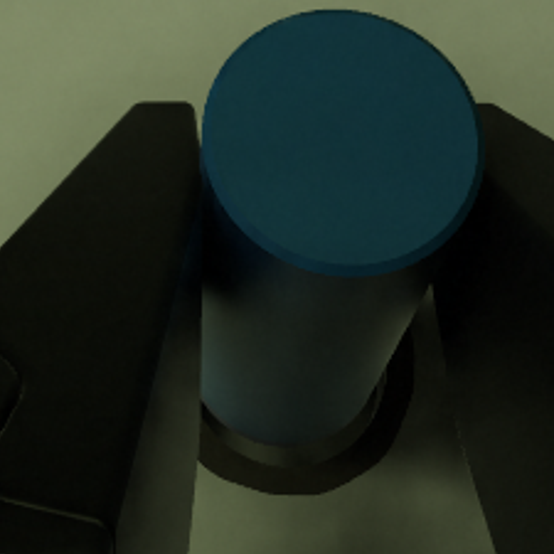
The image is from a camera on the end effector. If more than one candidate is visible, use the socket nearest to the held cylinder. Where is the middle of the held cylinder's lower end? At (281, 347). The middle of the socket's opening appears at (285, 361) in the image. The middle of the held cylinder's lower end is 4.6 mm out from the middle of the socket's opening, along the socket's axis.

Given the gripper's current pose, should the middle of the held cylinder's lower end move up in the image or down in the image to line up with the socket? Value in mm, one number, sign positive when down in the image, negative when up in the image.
0.3

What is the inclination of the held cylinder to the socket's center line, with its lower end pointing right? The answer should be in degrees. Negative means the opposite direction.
-1.2

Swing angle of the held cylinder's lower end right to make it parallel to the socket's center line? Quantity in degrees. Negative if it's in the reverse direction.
1.2

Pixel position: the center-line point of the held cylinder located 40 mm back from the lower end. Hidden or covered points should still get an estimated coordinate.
(328, 187)

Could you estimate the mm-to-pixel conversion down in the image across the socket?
12.1

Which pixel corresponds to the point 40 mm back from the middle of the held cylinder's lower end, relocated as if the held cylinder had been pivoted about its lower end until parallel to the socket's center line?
(316, 226)

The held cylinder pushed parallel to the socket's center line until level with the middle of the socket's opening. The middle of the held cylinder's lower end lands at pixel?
(278, 357)

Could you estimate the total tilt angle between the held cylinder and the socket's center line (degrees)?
3.7°
